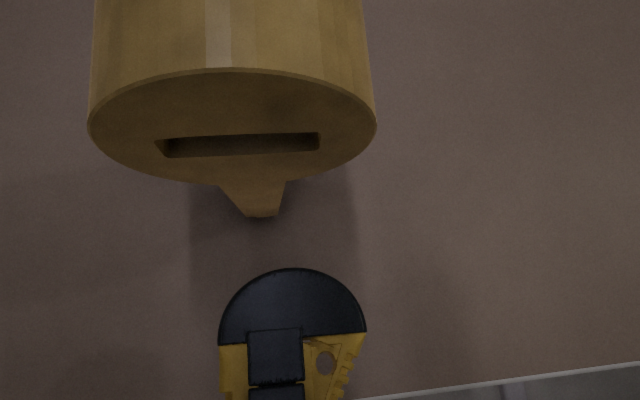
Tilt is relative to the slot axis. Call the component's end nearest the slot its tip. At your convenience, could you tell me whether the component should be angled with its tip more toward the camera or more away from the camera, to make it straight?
Toward

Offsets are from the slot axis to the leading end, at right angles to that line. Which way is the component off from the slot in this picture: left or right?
right

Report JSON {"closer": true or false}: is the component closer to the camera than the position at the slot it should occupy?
{"closer": false}

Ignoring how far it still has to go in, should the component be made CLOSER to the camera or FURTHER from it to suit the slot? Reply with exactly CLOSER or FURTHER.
CLOSER

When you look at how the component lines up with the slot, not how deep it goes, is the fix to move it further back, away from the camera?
No
